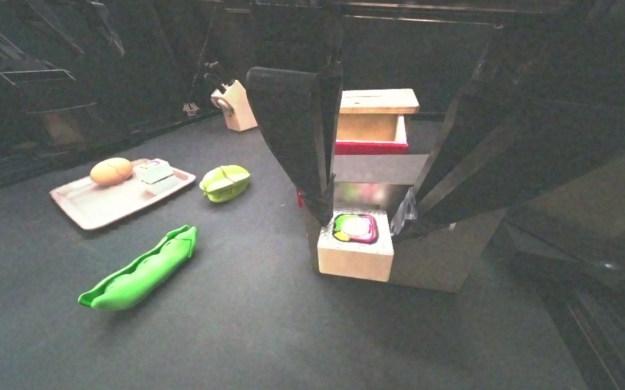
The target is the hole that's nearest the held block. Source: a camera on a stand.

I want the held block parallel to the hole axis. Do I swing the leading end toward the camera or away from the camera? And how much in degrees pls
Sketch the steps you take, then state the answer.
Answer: If it were straight, the held block would be seen about 42° from end-on
It's seen about 39° from end-on
Its tail end leans 42 - 39 = 3° toward the camera, so its leading end points away from the camera
Answer: Toward, 3°
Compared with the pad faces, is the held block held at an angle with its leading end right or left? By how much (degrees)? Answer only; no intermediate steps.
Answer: Left, 4°
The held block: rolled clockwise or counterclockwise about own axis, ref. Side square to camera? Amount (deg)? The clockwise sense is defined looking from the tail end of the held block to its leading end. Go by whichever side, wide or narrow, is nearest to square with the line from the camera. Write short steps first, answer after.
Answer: Across its leading end, its midline runs from [327, 218] to [383, 222]
Square to the camera, that would run from [327, 218] to [383, 223]
So it's rolled about 0°
Answer: 0°
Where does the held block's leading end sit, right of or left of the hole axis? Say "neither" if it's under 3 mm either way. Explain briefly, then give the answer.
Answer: Leading end at [354, 220], hole at [348, 216]
Gap along the axis ≈ 2.7 mm
Pushed straight in, it lands at [355, 218]
Its miss has a component of 7.0 px right
Scale that way ≈ 1.5 px/mm
Offset = 7.0 / 1.5 = 4.7 mm
Answer: Right
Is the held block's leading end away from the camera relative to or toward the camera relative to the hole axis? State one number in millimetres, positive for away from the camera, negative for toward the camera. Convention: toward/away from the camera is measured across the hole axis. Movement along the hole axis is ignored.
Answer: 1.1
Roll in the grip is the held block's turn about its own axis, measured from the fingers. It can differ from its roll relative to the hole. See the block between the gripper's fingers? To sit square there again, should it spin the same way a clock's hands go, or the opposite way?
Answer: It should spin the same way as a clock's hands, by 9°.
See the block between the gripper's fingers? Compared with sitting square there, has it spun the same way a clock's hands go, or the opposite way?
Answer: It has spun the opposite way to a clock's hands, by 9°.
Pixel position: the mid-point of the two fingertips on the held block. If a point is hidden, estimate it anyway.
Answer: [358, 231]
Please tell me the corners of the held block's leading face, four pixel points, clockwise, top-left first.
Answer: [327, 206], [385, 210], [382, 234], [328, 229]
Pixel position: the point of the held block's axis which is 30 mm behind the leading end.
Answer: [353, 255]
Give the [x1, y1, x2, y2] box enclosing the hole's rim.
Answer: [318, 200, 380, 230]
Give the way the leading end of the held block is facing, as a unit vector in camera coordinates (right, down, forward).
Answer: [0.22, -0.52, 0.83]
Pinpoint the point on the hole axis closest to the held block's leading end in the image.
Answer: [348, 218]
